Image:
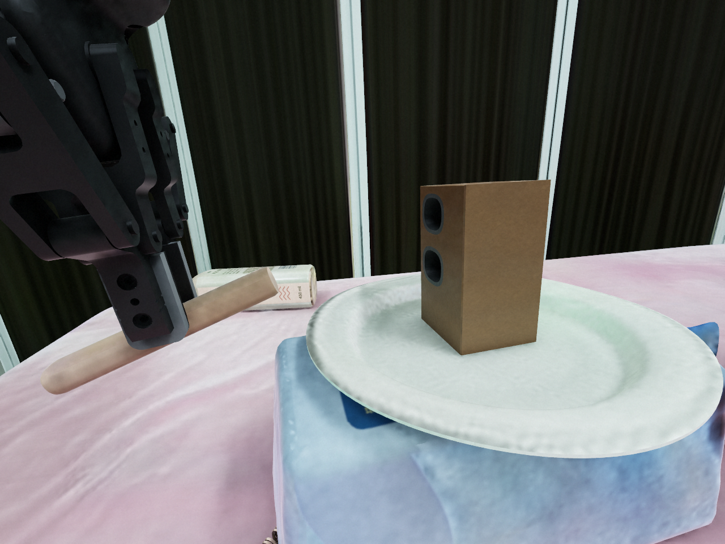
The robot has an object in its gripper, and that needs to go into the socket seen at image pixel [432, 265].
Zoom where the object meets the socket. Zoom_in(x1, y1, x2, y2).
zoom_in(110, 80, 520, 490)
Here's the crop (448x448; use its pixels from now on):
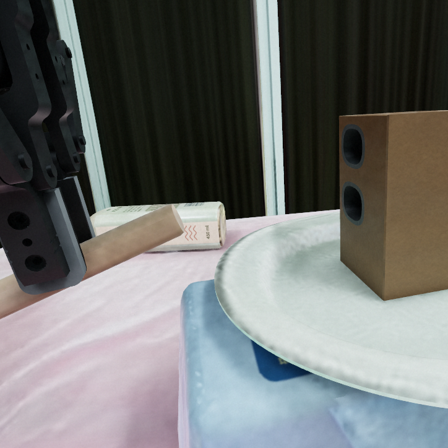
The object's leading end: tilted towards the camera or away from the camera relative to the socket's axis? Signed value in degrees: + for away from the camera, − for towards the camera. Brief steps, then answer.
If it were straight, the object would be seen about 93° from end-on
It's seen about 97° from end-on
Its back end leans 97 - 93 = 4° away from the camera, so its leading end points towards the camera
Answer: -4
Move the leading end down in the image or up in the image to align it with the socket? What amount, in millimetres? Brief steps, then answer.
Leading end at (178, 217), socket at (352, 203)
Gap along the axis ≈ 86.9 mm
Pushed straight in, it lands at (361, 197)
Its miss has a component of 5.0 px up in the image
Scale that way ≈ 1.98 px/mm
Offset = 5.0 / 1.98 = 2.5 mm
Answer: 2.5 mm down
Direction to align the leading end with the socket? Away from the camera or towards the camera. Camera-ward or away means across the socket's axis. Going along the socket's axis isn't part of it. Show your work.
Leading end at (178, 217), socket at (352, 203)
Gap along the axis ≈ 86.9 mm
Pushed straight in, it lands at (361, 197)
Its miss has a component of 9.5 px towards the camera
Scale that way ≈ 0.86 px/mm
Offset = 9.5 / 0.86 = 11.0 mm
Answer: away
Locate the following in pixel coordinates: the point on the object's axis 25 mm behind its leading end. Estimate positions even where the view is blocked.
(123, 242)
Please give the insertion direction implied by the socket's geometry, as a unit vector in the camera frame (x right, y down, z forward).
[0.97, -0.11, 0.21]
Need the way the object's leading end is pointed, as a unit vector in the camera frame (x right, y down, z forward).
[0.90, -0.42, 0.13]
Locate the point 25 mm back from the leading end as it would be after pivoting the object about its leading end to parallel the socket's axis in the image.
(117, 224)
